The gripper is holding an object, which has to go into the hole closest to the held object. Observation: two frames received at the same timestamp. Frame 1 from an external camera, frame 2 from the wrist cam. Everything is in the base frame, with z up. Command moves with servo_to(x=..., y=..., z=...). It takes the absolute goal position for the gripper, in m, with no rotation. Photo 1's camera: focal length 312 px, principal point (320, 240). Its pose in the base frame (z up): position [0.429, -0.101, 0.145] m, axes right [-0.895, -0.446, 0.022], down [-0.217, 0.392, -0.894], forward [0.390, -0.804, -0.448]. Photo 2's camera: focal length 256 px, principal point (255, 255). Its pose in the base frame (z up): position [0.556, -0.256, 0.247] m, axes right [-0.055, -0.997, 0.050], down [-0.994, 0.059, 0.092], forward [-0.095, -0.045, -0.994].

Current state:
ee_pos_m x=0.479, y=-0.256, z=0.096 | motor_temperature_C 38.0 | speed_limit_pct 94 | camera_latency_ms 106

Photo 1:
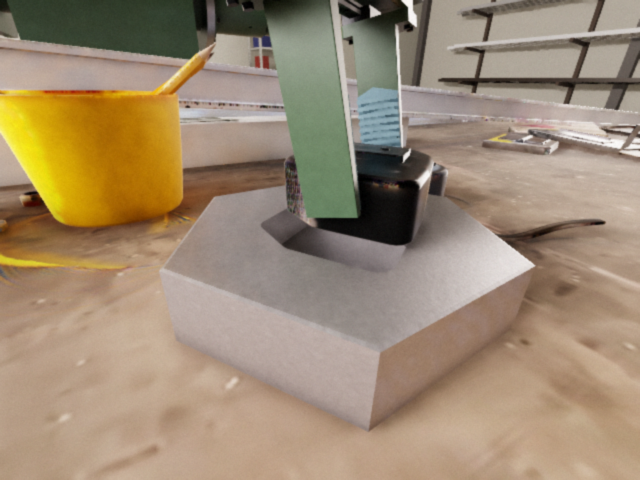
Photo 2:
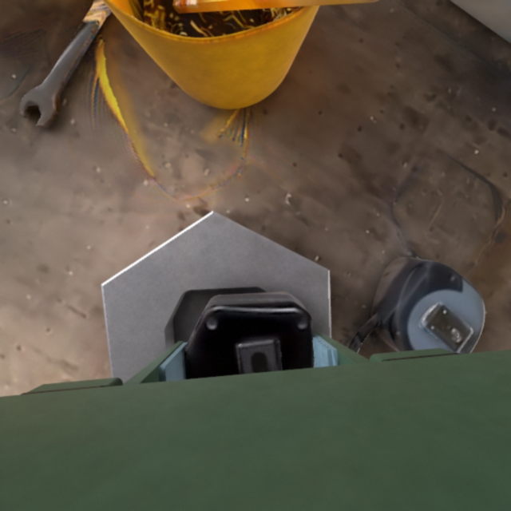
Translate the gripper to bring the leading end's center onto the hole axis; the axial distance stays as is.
servo_to(x=0.482, y=-0.238, z=0.096)
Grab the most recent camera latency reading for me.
106 ms
